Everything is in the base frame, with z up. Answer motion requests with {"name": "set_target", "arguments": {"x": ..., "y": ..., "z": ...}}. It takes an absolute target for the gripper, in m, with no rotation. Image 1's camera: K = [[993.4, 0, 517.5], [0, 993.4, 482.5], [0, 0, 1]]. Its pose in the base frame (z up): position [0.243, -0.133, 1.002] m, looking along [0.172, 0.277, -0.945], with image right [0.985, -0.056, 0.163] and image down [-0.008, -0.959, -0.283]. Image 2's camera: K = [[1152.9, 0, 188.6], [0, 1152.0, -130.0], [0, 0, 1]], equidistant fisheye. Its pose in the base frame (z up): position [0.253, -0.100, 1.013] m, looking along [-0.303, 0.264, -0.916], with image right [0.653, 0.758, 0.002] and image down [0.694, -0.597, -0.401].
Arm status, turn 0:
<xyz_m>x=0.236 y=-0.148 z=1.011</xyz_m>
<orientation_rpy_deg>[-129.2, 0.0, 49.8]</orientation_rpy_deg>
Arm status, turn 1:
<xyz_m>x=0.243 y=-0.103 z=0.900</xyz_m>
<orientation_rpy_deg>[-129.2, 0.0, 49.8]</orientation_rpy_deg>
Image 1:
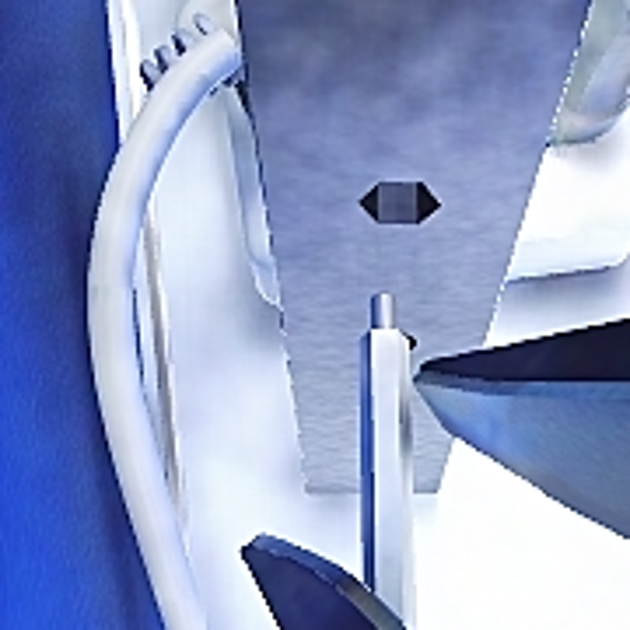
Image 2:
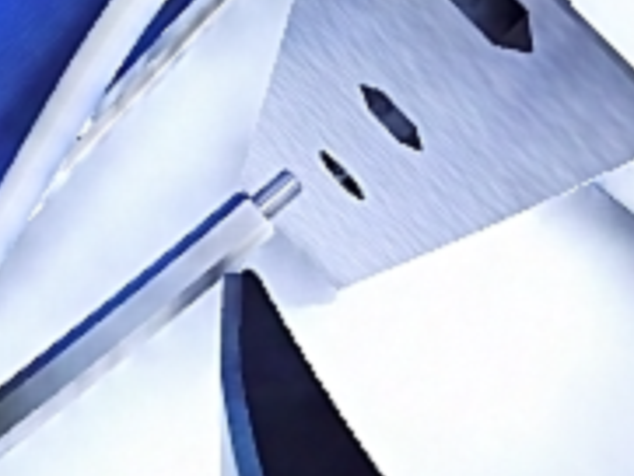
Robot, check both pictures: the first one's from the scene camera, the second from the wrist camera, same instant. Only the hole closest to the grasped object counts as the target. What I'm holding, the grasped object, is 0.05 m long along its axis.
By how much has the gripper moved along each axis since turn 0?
x=0.007 y=0.045 z=-0.111
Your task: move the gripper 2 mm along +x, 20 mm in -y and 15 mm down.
{"name": "set_target", "arguments": {"x": 0.245, "y": -0.123, "z": 0.885}}
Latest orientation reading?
[-129.2, 0.0, 49.8]
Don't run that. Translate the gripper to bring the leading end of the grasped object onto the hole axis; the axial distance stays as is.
{"name": "set_target", "arguments": {"x": 0.245, "y": -0.103, "z": 0.902}}
